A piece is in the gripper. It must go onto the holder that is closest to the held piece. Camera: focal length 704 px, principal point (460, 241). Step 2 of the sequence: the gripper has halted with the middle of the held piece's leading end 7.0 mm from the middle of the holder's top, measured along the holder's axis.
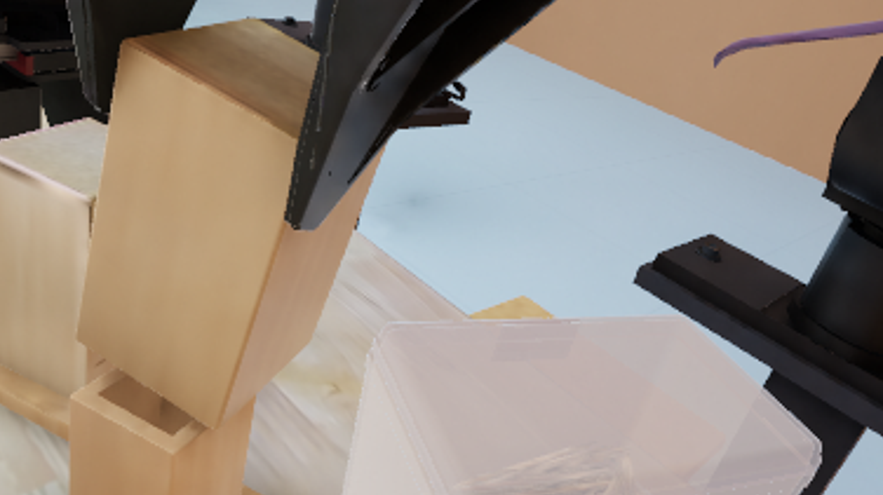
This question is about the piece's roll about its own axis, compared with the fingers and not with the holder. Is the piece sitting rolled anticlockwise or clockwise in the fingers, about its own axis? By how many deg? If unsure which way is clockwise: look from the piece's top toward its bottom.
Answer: 0 deg

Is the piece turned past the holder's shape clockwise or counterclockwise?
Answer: counterclockwise

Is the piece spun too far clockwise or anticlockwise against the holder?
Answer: anticlockwise

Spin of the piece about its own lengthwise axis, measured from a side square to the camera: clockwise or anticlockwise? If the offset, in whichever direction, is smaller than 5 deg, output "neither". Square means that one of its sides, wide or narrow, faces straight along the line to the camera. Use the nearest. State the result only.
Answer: clockwise

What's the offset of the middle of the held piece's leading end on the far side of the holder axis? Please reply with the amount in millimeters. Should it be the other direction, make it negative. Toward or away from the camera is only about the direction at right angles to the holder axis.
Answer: 12

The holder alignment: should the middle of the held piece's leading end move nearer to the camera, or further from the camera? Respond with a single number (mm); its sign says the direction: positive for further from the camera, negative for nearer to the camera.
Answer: -12

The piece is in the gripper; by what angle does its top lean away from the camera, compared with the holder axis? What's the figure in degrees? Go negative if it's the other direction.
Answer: -7

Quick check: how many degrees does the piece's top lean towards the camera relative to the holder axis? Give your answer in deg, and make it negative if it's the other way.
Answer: 7

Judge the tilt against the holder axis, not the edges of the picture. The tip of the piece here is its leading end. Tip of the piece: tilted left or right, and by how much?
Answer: Left by 6°

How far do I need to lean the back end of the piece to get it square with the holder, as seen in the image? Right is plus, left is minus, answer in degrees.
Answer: -6°
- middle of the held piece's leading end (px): (202, 340)
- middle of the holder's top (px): (168, 390)
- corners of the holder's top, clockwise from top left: (66, 395), (163, 335), (260, 385), (174, 456)
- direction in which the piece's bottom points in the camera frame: [-0.38, 0.78, 0.49]
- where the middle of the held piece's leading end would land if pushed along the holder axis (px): (200, 361)
